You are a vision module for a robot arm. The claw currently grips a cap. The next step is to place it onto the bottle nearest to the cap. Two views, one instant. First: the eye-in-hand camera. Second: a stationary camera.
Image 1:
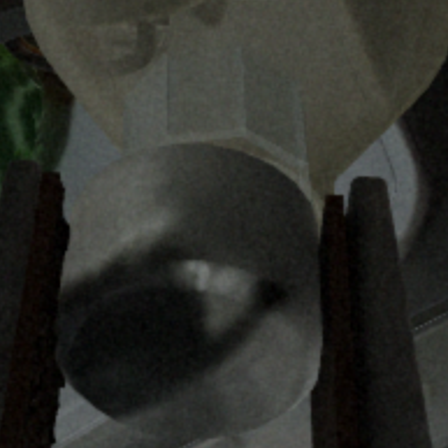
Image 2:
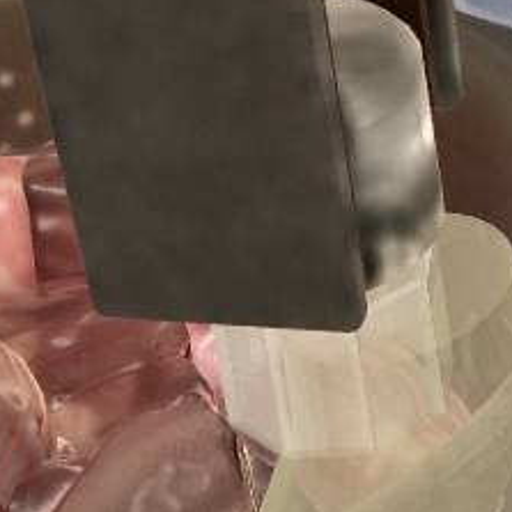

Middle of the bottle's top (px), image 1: [217, 201]
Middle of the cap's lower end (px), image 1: [192, 235]
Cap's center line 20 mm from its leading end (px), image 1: [187, 367]
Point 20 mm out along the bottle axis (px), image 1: [218, 325]
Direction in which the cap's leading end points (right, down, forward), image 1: [0.07, -0.64, 0.76]
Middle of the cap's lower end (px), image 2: [297, 224]
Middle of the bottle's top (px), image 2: [319, 262]
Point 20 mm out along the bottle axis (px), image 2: [292, 95]
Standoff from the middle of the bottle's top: 6.6 mm
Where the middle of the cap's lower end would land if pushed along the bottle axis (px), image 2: [306, 278]
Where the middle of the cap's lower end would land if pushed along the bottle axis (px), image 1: [193, 197]
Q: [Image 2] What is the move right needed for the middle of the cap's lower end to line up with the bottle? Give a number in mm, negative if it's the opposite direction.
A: 1.6
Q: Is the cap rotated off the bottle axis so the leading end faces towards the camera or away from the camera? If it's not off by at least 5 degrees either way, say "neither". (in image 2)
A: neither
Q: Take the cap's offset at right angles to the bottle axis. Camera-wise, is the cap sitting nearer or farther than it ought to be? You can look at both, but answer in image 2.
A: nearer
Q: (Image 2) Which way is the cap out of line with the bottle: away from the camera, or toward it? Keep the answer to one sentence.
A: It is out of line toward the camera.
